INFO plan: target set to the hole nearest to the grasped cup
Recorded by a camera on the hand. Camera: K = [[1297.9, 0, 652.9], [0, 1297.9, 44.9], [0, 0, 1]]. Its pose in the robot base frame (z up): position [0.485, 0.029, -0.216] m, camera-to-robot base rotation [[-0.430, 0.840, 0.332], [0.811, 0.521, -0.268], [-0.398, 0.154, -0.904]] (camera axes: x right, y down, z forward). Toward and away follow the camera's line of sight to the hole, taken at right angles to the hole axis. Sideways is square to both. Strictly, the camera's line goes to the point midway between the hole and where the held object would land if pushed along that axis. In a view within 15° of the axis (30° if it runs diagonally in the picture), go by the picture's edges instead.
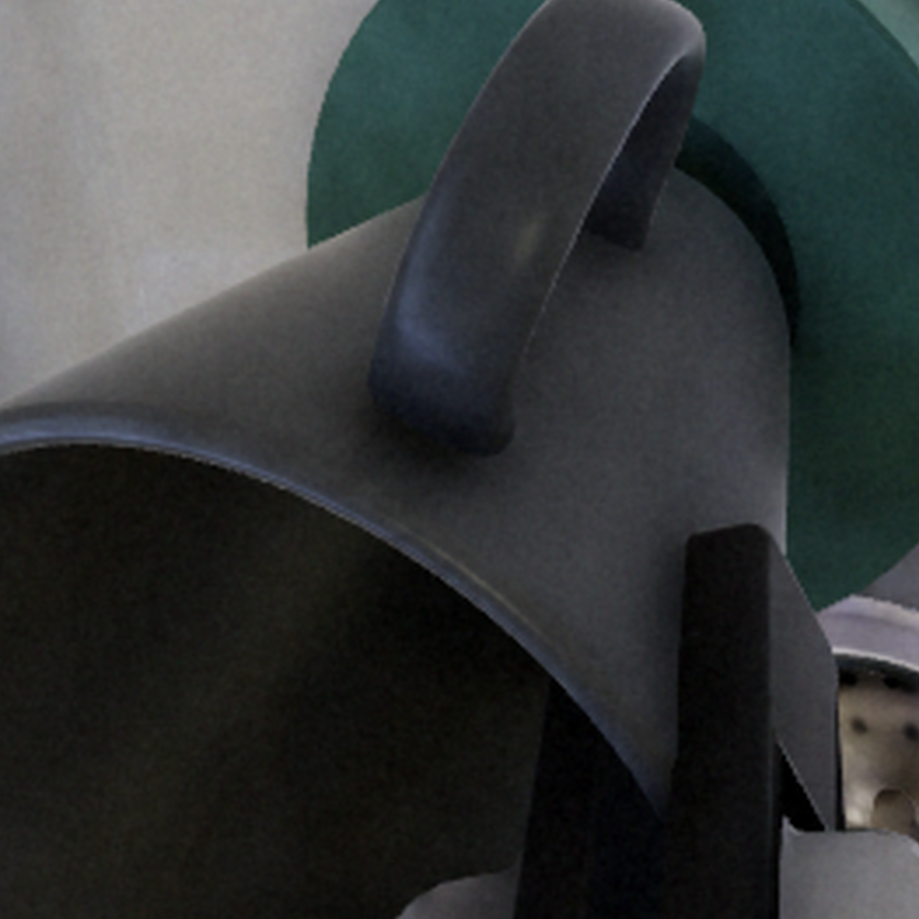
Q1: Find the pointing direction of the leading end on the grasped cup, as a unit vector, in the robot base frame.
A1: [-0.10, -0.16, -0.98]
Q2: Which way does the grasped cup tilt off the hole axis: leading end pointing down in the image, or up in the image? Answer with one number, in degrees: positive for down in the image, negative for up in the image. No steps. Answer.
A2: -11
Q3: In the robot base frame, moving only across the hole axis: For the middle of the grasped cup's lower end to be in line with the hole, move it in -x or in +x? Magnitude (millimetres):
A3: -x, 0.5 mm
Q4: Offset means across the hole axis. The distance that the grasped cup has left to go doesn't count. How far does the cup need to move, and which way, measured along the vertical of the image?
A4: 3.6 mm toward the top
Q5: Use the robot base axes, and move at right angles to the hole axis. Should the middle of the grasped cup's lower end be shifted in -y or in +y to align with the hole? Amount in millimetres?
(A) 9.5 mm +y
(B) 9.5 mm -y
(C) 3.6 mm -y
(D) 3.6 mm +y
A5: C
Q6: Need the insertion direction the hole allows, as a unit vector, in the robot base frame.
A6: [0.00, 0.00, -1.00]
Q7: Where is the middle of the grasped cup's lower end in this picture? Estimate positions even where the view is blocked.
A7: (609, 309)
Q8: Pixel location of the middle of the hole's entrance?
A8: (612, 278)
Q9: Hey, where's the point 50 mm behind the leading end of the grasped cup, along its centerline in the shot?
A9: (472, 513)
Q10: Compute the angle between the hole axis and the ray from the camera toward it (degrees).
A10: 32 deg
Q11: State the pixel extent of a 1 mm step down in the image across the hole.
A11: 6.2
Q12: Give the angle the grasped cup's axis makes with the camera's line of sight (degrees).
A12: 36 deg
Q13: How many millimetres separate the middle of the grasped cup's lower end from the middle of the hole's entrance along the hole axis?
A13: 7.5 mm
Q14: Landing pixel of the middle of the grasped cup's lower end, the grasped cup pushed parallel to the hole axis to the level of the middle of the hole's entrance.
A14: (629, 293)
